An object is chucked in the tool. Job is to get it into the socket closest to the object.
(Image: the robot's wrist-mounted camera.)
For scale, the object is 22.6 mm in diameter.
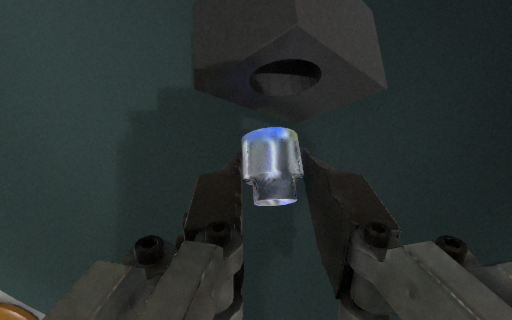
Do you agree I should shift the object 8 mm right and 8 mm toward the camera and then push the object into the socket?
Not yet. Tilt the object's tail end 3° away from the camera, pivoting on its leading end. Then make that move, and slide it straight in.
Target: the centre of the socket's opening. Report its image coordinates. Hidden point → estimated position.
(285, 79)
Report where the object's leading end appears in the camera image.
(269, 136)
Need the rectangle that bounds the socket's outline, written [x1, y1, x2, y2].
[249, 59, 321, 96]
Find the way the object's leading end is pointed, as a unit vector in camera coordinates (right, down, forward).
[-0.08, -0.95, 0.31]
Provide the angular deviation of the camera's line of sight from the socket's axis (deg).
61
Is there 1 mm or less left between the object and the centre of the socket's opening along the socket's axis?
No
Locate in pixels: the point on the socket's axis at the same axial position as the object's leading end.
(290, 127)
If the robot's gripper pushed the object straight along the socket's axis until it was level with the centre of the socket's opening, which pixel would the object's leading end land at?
(265, 91)
